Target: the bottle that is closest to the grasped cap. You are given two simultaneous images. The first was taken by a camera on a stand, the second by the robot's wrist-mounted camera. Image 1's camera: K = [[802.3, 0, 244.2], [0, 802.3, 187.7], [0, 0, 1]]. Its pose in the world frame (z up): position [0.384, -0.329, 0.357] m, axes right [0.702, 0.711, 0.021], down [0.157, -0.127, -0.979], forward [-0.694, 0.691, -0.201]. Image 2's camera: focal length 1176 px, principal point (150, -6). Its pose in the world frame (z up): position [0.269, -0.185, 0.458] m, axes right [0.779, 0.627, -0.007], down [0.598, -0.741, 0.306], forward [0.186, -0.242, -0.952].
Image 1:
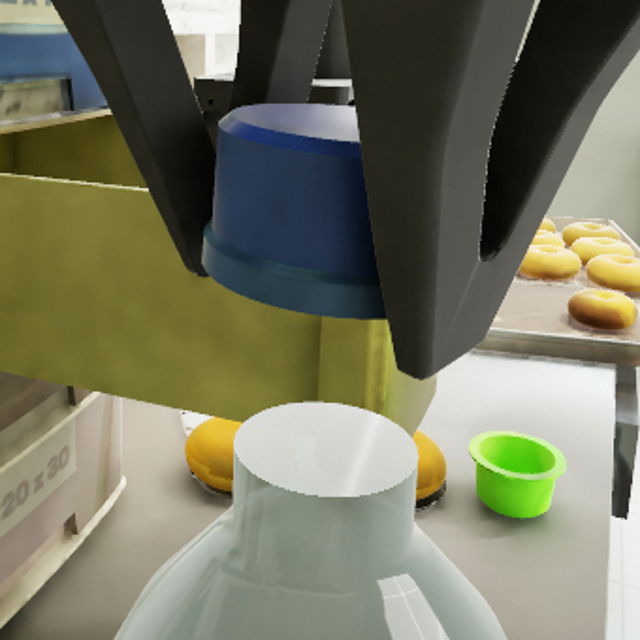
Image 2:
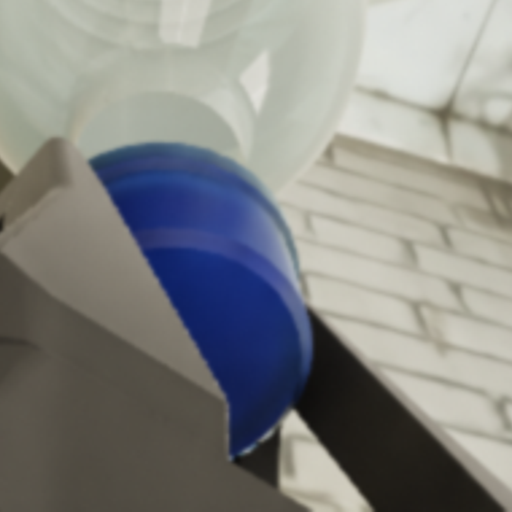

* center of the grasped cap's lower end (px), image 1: (332, 267)
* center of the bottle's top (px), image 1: (325, 444)
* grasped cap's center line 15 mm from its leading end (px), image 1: (343, 158)
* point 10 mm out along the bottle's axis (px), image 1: (328, 379)
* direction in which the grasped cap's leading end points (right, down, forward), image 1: [-0.07, 0.97, 0.24]
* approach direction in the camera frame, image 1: [-0.02, 0.98, 0.20]
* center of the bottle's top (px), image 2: (158, 172)
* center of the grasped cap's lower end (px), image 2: (157, 266)
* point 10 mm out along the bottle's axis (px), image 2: (158, 204)
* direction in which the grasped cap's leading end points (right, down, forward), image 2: [-0.05, -0.33, 0.94]
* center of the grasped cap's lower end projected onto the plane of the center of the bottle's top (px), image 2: (157, 173)
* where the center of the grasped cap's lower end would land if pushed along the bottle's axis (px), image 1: (324, 445)
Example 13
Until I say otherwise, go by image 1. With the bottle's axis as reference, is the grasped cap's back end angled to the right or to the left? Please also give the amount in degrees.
right, 3°
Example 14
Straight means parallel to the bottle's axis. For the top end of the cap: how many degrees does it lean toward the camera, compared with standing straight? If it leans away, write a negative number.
+2°
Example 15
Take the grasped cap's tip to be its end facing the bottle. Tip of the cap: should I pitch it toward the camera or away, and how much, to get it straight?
Toward, 2°
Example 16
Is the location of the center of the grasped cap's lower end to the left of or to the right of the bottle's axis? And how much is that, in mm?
left, 0.1 mm
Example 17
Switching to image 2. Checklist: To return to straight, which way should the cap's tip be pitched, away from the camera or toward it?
The tip should be pitched 2° away from the camera.
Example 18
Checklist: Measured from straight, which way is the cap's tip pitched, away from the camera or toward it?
The tip is pitched 2° toward the camera.
